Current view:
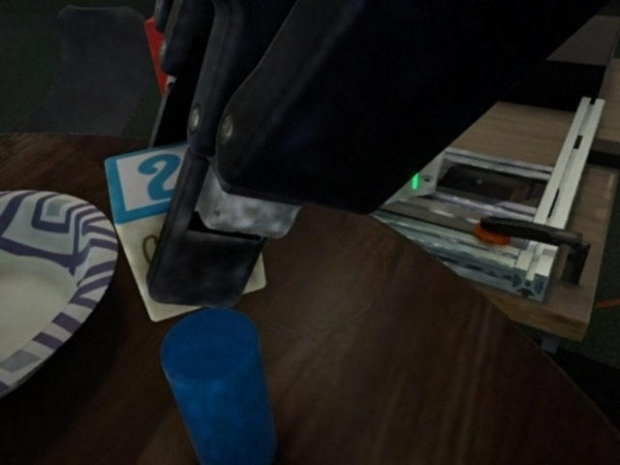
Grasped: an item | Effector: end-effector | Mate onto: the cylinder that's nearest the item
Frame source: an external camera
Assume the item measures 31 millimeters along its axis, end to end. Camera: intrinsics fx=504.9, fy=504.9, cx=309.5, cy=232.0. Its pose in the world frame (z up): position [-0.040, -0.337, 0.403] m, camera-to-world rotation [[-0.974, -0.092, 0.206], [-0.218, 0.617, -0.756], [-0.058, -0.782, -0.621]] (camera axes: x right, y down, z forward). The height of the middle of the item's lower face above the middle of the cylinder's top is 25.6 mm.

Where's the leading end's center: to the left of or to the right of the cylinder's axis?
Right
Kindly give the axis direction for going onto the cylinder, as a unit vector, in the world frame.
[0.00, 0.00, -1.00]
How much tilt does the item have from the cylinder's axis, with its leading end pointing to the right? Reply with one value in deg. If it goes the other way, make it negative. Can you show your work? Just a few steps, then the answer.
Leading end at (199, 269)
30 mm back along its center line: (172, 175)
If it were straight, that would be at (174, 174)
The difference has a component of 1.5 px to the left
At about 4.39 px/mm, that's 1.5 / 4.39 = 0.3 mm
Its upper end leans asin(0.3 / 30) = 1° that way, so its leading end points to the right
=> 1
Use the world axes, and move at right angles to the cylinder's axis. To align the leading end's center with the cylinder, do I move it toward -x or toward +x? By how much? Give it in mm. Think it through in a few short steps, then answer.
Move to the right ≈ -2.6 mm, along [-0.84, -0.54, 0.00]
Move away from the viewer ≈ -3.4 mm, along [0.54, -0.84, 0.00]
x: -2.6 × -0.84 + -3.4 × 0.54 = 0.3 mm
=> +x, 0.3 mm
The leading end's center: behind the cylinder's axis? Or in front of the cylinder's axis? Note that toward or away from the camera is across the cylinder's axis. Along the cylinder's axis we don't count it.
Behind
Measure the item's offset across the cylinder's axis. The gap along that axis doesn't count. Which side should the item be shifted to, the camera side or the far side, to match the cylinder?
The camera side, 3.4 mm.
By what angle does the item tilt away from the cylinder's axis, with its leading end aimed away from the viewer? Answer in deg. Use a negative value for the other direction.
0
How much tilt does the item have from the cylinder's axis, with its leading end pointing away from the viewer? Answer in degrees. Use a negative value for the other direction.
0
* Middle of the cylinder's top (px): (209, 342)
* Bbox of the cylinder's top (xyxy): [159, 306, 257, 383]
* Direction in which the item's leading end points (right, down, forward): [0.07, 0.78, 0.63]
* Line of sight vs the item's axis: 49°
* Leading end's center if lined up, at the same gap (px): (191, 279)
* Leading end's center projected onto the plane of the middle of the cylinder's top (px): (215, 331)
